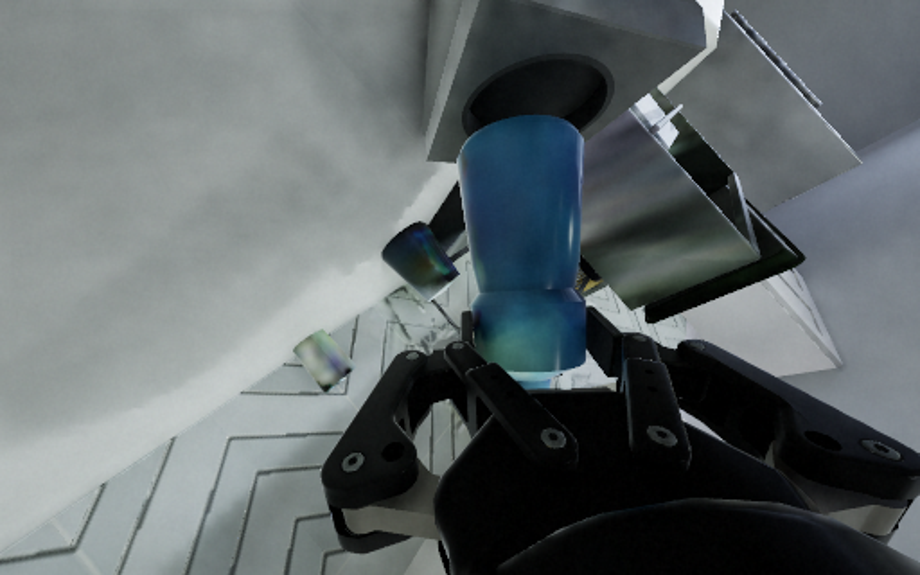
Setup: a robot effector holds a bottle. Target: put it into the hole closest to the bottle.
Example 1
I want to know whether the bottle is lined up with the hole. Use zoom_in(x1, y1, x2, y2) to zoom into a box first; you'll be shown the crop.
zoom_in(260, 0, 810, 550)
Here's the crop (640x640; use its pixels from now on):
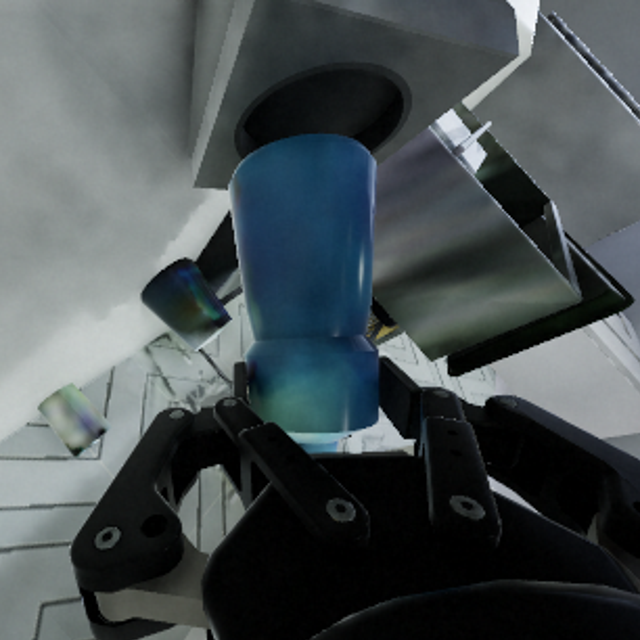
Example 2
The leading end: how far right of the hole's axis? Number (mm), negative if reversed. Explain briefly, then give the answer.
Leading end at [298, 175], hole at [317, 134]
Gap along the axis ≈ 13.8 mm
Pushed straight in, it lands at [297, 148]
Its miss has a component of 21.6 px left
Scale that way ≈ 2.12 px/mm
Offset = 21.6 / 2.12 = 10.2 mm
Answer: -10.2
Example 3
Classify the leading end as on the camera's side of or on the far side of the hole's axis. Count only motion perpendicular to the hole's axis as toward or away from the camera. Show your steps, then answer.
Leading end at [298, 175], hole at [317, 134]
Gap along the axis ≈ 13.8 mm
Pushed straight in, it lands at [297, 148]
Its miss has a component of 10.5 px away from the camera
Scale that way ≈ 1.2 px/mm
Offset = 10.5 / 1.2 = 8.8 mm
Answer: far side
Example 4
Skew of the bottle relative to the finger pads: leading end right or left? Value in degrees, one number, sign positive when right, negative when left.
0
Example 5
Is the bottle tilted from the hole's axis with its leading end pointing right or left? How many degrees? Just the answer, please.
1° right
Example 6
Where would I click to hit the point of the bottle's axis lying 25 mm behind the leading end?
[301, 224]
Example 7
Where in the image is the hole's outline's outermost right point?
[402, 115]
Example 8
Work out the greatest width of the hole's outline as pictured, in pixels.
169
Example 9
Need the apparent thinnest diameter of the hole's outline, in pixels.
96
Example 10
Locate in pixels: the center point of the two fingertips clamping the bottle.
[307, 372]
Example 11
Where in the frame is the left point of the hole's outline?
[242, 150]
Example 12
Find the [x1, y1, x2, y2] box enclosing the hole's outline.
[241, 69, 403, 174]
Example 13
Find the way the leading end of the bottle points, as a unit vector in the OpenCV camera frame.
[-0.05, -1.00, 0.03]
